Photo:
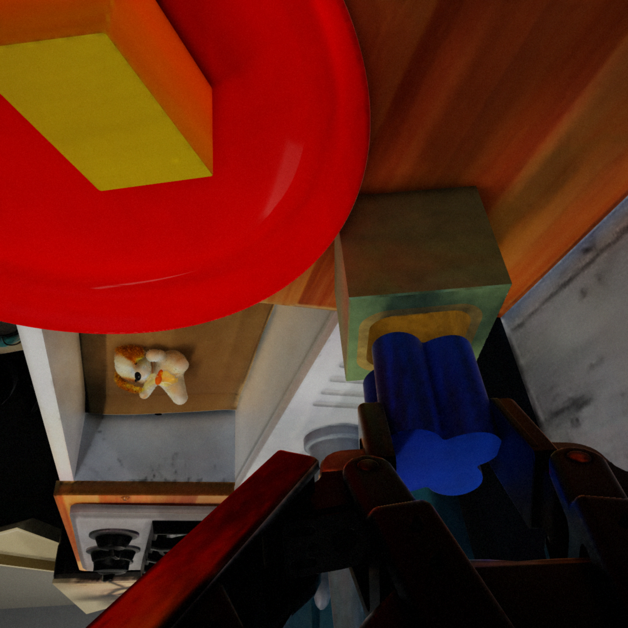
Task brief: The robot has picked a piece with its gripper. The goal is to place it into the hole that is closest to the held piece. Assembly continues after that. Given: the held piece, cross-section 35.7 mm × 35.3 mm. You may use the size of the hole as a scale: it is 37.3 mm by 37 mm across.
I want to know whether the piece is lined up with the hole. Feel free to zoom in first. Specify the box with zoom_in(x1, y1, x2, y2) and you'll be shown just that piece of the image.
zoom_in(250, 280, 500, 530)
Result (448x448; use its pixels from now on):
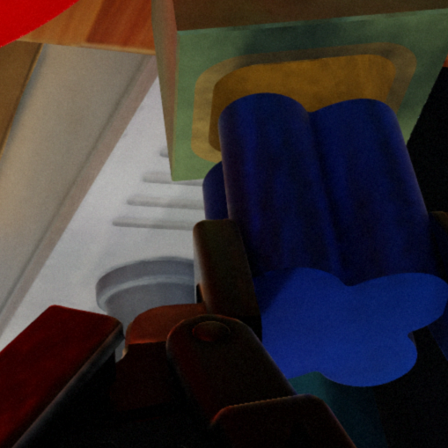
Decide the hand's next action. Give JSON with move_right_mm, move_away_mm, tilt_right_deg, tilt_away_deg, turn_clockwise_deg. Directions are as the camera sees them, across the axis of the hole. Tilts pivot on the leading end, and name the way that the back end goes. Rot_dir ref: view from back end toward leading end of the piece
{"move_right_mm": 2.4, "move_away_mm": 2.4, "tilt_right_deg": 0, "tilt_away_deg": 14, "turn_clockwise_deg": -8}
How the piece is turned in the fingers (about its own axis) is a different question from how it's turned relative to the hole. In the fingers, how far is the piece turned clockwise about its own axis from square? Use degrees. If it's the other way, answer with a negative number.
9
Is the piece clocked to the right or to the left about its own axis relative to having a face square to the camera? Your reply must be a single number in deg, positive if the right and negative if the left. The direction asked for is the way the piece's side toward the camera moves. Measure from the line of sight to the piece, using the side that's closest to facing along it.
20
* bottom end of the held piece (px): [296, 157]
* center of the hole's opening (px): [298, 109]
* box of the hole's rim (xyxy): [206, 51, 405, 158]
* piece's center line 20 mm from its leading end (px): [312, 238]
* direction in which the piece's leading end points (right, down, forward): [0.00, -0.67, 0.74]
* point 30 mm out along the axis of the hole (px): [327, 242]
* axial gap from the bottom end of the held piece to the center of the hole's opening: 12 mm
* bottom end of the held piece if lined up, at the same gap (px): [309, 161]
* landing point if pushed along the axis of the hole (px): [285, 105]
